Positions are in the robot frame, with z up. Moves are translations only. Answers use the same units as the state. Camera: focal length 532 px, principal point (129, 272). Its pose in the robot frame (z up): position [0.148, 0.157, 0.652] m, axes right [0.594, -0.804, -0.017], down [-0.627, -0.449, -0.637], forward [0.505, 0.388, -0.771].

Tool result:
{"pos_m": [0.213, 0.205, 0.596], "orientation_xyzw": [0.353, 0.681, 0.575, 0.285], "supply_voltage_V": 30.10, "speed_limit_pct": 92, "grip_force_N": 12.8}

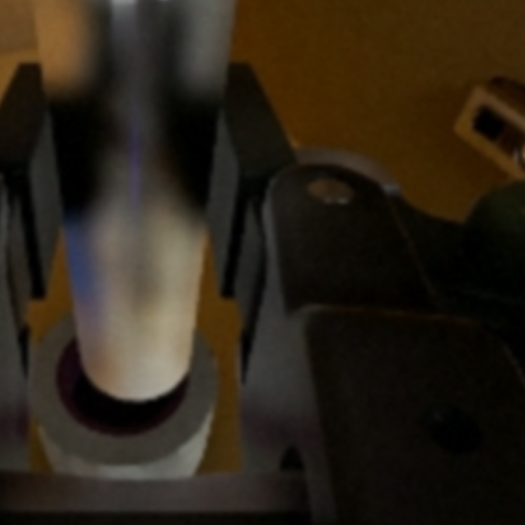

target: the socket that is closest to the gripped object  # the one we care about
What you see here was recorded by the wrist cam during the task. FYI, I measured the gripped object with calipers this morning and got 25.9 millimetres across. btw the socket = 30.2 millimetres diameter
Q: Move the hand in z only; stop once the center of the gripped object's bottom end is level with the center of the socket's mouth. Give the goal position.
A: [0.213, 0.205, 0.580]
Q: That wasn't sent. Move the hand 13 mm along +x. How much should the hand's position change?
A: [0.013, 0.000, 0.000]
